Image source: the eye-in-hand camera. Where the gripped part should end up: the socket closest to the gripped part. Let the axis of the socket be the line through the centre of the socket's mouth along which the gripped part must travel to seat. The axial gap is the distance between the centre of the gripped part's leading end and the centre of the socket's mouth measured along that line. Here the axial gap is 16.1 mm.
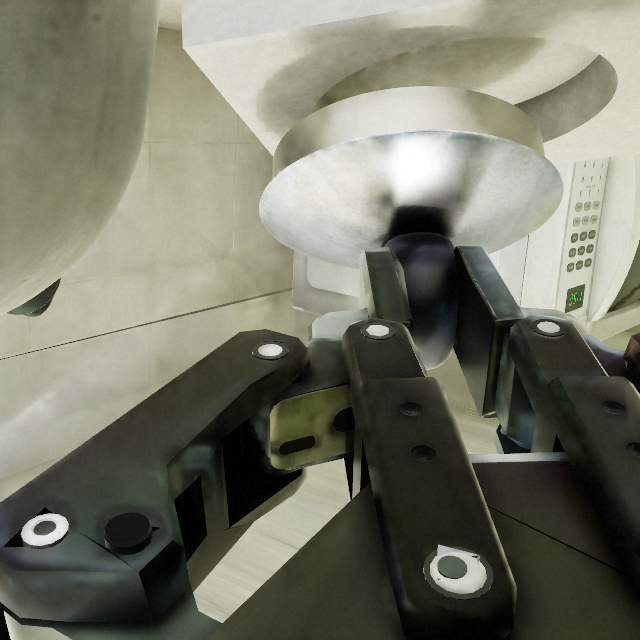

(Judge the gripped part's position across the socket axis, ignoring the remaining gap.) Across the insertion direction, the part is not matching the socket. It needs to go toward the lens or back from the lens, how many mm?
Back from the lens, 9.8 mm.
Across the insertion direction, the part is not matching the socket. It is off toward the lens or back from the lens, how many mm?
Toward the lens, 9.8 mm.
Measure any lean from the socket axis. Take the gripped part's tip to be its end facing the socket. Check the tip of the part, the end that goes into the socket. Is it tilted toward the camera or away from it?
Away from it
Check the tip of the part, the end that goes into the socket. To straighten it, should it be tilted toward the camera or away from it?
Toward the camera
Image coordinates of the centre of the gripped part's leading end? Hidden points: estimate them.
[405, 165]
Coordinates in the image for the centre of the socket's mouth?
[459, 113]
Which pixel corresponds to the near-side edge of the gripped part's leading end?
[393, 88]
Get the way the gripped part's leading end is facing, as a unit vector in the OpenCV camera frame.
[-0.02, -0.95, 0.30]
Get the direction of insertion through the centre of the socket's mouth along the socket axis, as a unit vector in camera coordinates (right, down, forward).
[-0.06, -0.99, 0.14]
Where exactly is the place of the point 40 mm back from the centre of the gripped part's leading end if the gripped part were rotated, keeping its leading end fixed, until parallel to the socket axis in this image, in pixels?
[417, 321]
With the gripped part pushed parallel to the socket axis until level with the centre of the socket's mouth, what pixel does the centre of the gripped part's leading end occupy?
[400, 105]
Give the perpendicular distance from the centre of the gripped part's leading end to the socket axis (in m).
0.0177 m
